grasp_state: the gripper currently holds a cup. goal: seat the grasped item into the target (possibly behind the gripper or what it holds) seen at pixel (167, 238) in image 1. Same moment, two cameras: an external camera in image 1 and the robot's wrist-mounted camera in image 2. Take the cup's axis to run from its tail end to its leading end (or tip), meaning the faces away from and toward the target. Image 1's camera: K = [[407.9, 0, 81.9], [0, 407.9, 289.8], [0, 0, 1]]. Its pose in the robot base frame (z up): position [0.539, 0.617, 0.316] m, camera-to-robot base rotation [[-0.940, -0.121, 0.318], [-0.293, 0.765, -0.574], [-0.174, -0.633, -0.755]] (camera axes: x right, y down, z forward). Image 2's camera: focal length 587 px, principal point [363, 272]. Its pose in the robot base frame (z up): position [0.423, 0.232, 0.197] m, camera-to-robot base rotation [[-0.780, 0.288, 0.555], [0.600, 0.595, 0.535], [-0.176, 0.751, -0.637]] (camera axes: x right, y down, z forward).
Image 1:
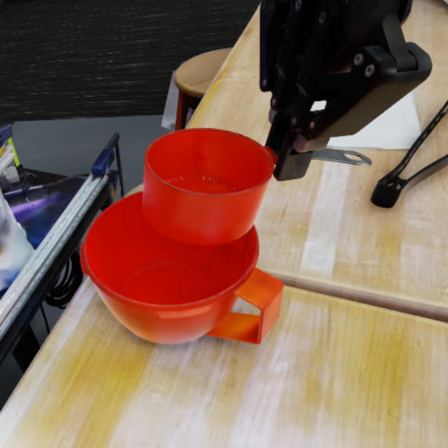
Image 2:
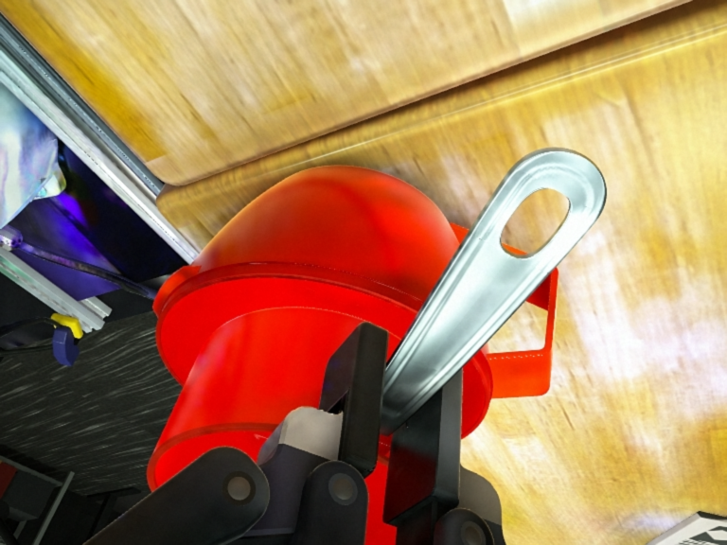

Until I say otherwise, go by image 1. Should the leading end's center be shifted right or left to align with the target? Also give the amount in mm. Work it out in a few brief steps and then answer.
Leading end at [197, 209], target at [167, 238]
Gap along the axis ≈ 16.6 mm
Pushed straight in, it lands at [196, 225]
Its miss has a component of 29.4 px right
Scale that way ≈ 1.27 px/mm
Offset = 29.4 / 1.27 = 23.1 mm
Answer: 23.1 mm left

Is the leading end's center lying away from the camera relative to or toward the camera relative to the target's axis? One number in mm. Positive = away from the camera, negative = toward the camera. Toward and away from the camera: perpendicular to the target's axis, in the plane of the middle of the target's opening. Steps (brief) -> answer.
Image 1: leading end at [197, 209], target at [167, 238]
Image 2: leading end at [318, 388], target at [319, 384]
Let g be the gap along the axis, d the offset away from image 1's camera, and s the offset to the right in image 1
s ≈ 23.1 mm
In image 1 it looks 21.9 mm out along the axis: 0.72 g + 0.69 d - 0.03 s = 21.9
In image 2 it looks 1.5 mm out along the axis: 0.88 g - 0.26 d - 0.39 s = 1.5
Solving: g = 16.5 mm, d = 15.5 mm
Answer: 15.5

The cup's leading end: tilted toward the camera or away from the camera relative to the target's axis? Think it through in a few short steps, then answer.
Leading end at [197, 209]
30 mm back along its center line: [204, 176]
If it were straight, that would be at [199, 177]
The difference has a component of 1.2 px away from the camera
At about 0.83 px/mm, that's 1.2 / 0.83 = 1.4 mm
Its tail end leans asin(1.4 / 30) = 3° that way, so its leading end points toward the camera
Answer: Toward

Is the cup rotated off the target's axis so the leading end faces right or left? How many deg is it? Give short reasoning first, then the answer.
Leading end at [197, 209]
30 mm back along its center line: [204, 176]
If it were straight, that would be at [199, 177]
The difference has a component of 5.2 px right
At about 1.43 px/mm, that's 5.2 / 1.43 = 3.6 mm
Its tail end leans asin(3.6 / 30) = 7° that way, so its leading end points left
Answer: 7° left

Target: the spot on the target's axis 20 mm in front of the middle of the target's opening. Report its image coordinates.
[166, 219]

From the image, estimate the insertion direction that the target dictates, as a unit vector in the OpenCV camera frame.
[0.17, 0.63, 0.75]

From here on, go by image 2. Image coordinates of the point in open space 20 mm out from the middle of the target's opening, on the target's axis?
[307, 429]

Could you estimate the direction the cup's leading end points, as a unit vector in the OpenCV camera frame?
[0.12, -0.67, 0.73]

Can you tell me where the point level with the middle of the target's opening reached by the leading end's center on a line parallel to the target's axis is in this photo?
[328, 349]
